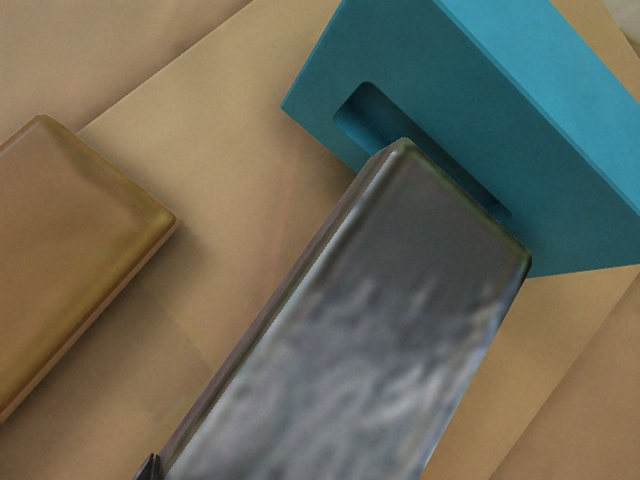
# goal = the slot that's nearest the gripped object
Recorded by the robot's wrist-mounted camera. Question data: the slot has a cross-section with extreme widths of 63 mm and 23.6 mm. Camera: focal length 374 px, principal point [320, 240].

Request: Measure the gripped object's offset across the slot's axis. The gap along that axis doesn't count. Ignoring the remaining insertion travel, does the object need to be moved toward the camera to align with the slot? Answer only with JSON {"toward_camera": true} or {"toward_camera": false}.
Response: {"toward_camera": true}
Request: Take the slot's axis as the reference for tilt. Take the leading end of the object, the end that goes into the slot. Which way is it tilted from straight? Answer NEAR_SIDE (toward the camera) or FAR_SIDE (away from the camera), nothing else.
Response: NEAR_SIDE
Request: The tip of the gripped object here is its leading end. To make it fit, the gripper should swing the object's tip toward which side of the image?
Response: Left
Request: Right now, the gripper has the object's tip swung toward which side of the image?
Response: Right
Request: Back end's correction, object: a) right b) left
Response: a
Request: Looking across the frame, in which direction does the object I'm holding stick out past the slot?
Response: To the right.
